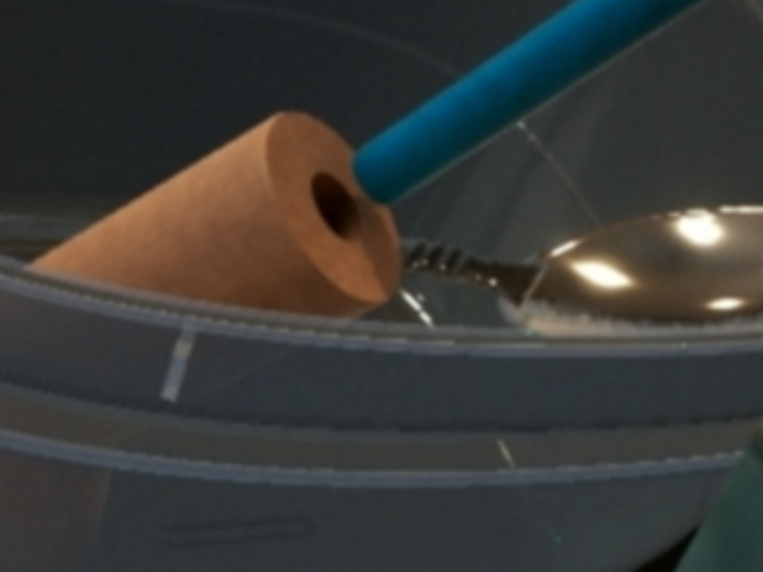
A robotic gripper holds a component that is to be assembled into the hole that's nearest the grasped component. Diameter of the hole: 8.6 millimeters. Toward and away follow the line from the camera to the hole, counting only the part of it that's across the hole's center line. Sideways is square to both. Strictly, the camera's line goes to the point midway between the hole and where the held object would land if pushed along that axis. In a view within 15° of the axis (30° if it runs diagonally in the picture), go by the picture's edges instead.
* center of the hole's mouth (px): [336, 206]
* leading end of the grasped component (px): [369, 181]
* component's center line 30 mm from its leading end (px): [579, 41]
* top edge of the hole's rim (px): [316, 172]
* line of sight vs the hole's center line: 62 deg
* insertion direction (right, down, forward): [-0.83, 0.37, 0.42]
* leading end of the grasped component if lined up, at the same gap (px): [352, 198]
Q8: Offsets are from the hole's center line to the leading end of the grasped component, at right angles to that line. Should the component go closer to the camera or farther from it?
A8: Closer
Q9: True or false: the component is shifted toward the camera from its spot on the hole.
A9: False
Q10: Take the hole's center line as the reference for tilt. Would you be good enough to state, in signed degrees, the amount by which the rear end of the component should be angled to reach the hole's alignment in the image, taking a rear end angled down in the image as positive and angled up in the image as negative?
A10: +4°
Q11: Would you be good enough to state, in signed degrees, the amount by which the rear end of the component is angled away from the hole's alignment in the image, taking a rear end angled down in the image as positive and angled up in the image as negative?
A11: -4°
